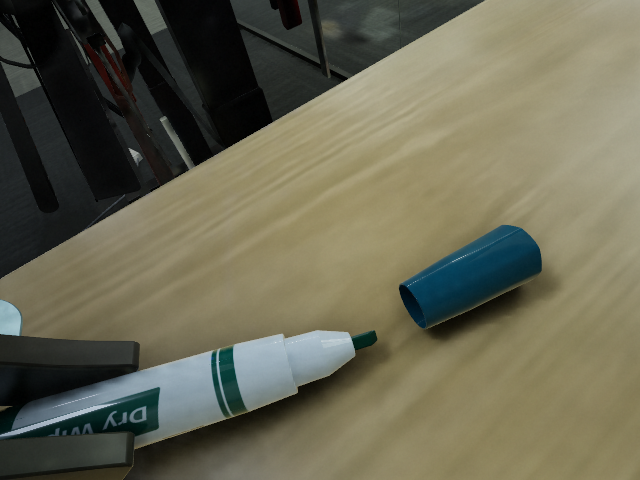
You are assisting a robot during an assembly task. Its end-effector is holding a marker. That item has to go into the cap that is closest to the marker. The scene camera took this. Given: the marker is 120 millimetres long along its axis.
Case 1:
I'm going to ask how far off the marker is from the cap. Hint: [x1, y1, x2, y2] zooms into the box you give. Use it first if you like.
[260, 210, 470, 420]
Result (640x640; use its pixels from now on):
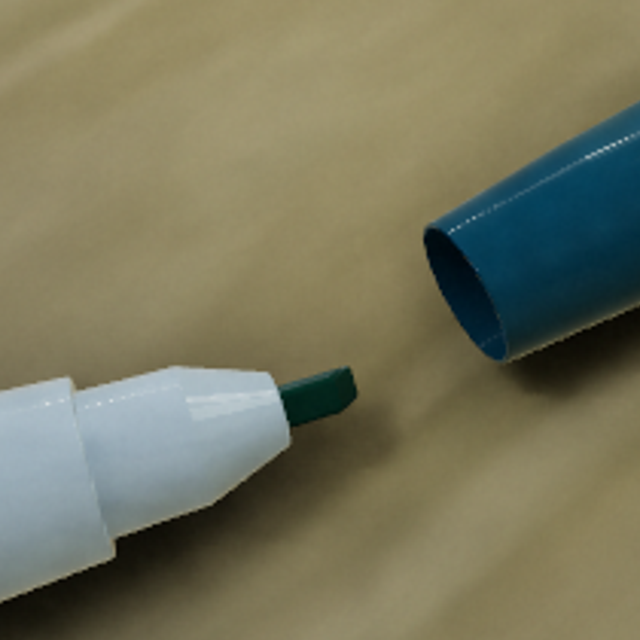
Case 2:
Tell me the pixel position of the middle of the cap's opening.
[463, 293]
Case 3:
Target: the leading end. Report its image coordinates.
[357, 382]
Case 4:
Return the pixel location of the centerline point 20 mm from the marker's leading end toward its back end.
[142, 447]
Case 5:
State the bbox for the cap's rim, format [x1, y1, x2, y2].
[425, 227, 505, 360]
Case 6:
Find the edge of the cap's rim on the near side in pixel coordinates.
[481, 283]
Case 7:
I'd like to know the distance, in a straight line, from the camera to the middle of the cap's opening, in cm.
11.0 cm
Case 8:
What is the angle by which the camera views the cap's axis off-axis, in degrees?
75
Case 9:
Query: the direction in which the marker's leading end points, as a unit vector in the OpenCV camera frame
[0.96, -0.26, 0.10]
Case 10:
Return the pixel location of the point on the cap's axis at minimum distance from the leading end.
[347, 353]
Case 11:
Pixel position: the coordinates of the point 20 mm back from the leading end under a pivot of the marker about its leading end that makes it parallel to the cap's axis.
[157, 487]
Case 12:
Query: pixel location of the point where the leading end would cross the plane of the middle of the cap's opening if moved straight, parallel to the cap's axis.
[472, 322]
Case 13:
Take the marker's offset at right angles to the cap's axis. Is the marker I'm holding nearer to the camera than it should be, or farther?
It's farther than it should be.
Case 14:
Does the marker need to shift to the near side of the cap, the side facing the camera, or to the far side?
near
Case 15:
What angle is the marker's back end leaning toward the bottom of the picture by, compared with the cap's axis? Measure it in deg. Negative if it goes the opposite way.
-10
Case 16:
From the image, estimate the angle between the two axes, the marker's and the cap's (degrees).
10
